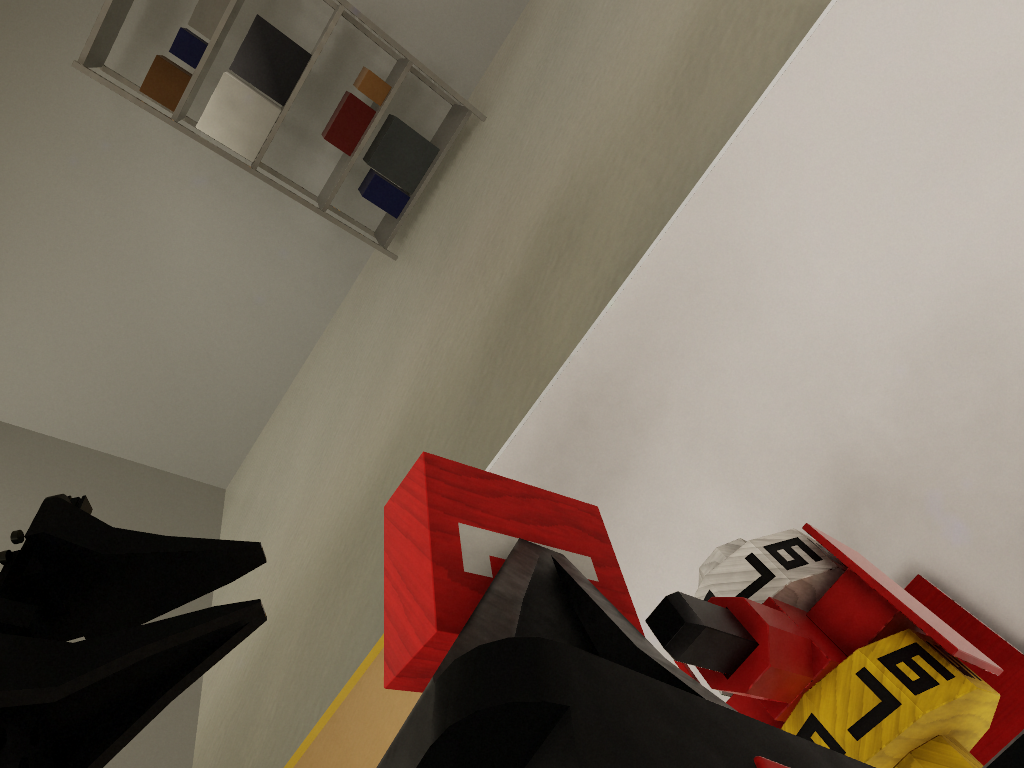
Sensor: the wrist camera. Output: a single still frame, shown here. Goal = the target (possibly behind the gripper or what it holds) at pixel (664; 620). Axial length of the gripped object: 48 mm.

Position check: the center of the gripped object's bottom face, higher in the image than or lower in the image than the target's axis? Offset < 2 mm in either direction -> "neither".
neither
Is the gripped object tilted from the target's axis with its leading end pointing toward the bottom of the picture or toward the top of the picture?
up
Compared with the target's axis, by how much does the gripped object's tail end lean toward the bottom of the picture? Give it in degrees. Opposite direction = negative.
3
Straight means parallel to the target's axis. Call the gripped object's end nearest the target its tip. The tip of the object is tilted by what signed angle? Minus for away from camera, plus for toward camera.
+6°
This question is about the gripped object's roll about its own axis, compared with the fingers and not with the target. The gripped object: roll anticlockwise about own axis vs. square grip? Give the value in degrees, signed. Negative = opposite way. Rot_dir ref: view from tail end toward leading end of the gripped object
-12
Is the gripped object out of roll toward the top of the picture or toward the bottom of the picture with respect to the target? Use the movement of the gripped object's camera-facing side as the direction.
down
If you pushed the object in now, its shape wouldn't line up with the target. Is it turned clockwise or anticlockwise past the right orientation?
It's turned clockwise past it.
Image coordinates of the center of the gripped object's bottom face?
(598, 600)
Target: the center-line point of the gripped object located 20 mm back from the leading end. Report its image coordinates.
(526, 584)
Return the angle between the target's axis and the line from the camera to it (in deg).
37
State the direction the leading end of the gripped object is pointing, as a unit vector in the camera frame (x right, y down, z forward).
[0.83, 0.34, 0.45]
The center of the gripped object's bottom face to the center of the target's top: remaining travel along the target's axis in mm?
24.7 mm
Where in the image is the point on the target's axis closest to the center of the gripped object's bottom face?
(598, 600)
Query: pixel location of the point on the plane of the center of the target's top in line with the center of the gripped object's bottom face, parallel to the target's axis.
(664, 620)
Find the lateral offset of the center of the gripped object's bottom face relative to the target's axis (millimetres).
0.1
